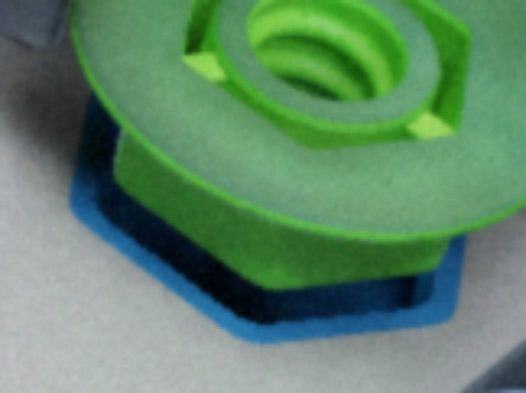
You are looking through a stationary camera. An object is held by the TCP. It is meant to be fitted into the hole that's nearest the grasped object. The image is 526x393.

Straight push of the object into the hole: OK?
Yes. It's lined up and straight, so push it straight in.
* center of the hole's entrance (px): x=273, y=191
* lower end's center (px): x=285, y=165
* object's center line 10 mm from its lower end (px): x=321, y=63
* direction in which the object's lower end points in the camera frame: [-0.21, 0.73, 0.65]
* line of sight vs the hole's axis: 49°
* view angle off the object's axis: 49°
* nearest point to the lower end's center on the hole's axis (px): x=284, y=162
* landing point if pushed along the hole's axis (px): x=274, y=193
